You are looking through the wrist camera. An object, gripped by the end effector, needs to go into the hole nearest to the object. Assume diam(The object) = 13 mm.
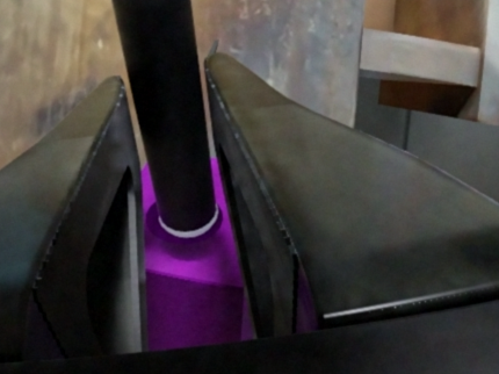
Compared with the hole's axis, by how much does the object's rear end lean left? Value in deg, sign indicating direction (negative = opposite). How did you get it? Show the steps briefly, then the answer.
Leading end at (189, 219)
50 mm back along its center line: (156, 26)
If it were straight, that would be at (182, 7)
The difference has a component of 26.8 px left
At about 5.86 px/mm, that's 26.8 / 5.86 = 4.6 mm
Its rear end leans asin(4.6 / 50) = 5° that way, so its leading end points right
=> 5
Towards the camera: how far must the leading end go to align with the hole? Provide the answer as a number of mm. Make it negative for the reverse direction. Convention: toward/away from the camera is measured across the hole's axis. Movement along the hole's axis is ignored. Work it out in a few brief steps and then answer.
Leading end at (189, 219), hole at (184, 217)
Gap along the axis ≈ 7.7 mm
Pushed straight in, it lands at (190, 244)
Its miss has a component of 27.7 px closer to the camera
Scale that way ≈ 2.89 px/mm
Offset = 27.7 / 2.89 = 9.6 mm
=> -9.6
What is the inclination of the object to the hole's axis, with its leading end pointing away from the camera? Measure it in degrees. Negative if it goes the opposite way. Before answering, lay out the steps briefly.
If it were straight, the object would be seen about 48° from end-on
It's seen about 41° from end-on
Its rear end leans 48 - 41 = 7° closer to the camera, so its leading end points farther from the camera
=> 7
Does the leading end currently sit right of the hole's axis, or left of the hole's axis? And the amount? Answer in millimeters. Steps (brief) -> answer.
Leading end at (189, 219), hole at (184, 217)
Gap along the axis ≈ 7.7 mm
Pushed straight in, it lands at (190, 244)
Its miss has a component of 5.0 px right
Scale that way ≈ 4.21 px/mm
Offset = 5.0 / 4.21 = 1.2 mm
=> 1.2 mm right
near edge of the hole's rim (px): (185, 244)
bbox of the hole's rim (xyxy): [145, 192, 223, 244]
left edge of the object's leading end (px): (162, 222)
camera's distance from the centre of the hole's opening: 14.7 cm
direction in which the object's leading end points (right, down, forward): [0.11, 0.66, 0.74]
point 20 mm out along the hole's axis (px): (181, 150)
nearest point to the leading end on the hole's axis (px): (183, 192)
